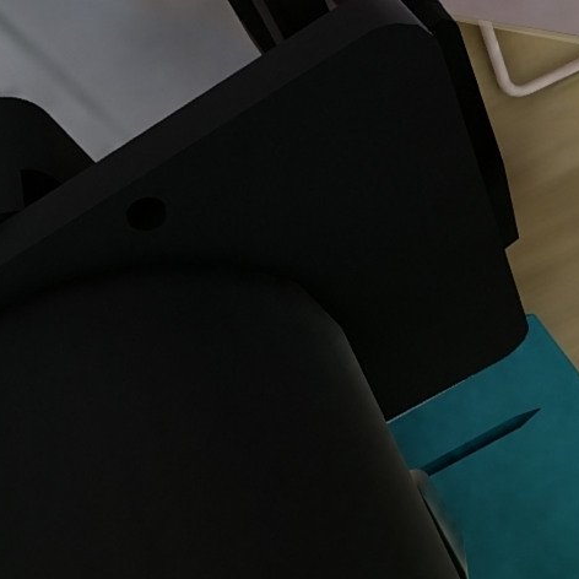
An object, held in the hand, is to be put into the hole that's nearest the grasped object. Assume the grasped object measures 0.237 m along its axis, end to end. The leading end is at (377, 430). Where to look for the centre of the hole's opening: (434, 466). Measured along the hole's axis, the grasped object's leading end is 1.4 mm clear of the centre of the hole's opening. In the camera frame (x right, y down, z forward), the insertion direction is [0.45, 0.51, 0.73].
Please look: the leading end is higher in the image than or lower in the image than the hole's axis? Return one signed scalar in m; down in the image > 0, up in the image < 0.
-0.0174
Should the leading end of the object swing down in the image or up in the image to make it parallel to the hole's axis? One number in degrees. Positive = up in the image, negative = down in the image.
+8
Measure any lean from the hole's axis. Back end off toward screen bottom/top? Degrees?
Toward screen top, 8°
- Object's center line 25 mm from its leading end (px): (348, 397)
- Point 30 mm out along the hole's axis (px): (408, 436)
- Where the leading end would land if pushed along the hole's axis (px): (378, 431)
